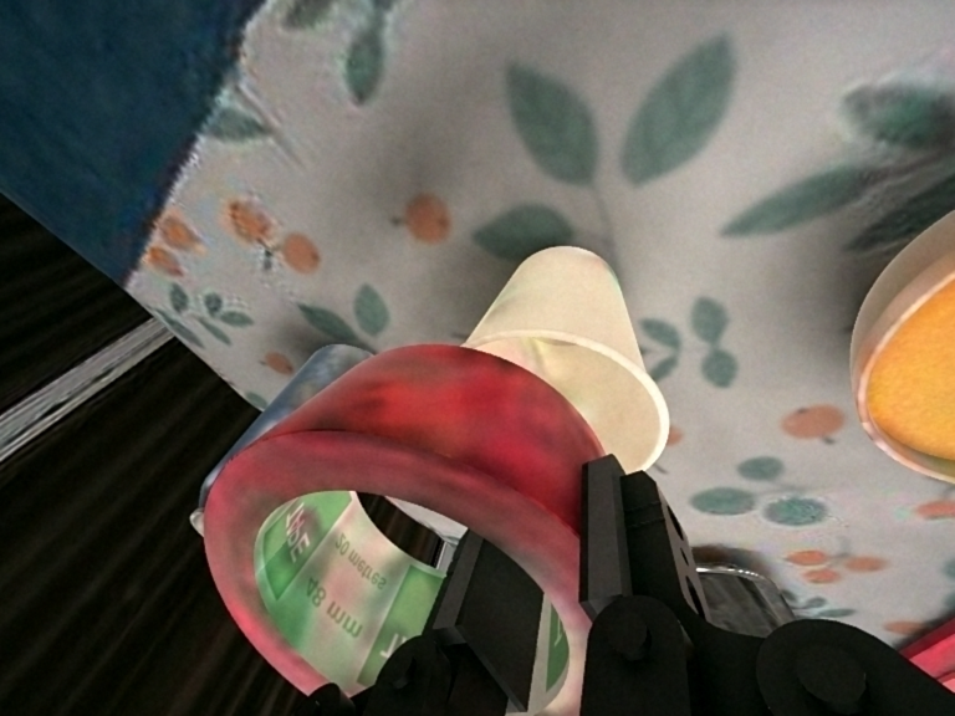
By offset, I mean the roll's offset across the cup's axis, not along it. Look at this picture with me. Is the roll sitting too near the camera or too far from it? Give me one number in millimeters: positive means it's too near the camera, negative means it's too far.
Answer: -21.3 mm
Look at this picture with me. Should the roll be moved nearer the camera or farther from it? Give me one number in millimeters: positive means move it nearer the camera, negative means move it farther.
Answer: +21.3 mm
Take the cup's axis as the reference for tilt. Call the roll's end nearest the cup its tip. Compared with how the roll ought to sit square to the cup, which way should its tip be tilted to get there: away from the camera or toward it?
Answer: Toward it
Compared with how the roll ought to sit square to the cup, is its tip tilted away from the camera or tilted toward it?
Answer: Away from the camera
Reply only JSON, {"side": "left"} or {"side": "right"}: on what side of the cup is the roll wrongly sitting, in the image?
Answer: {"side": "left"}
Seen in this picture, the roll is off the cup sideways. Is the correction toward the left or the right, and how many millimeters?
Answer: Toward the right, 22.4 mm
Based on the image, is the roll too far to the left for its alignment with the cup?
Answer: Yes
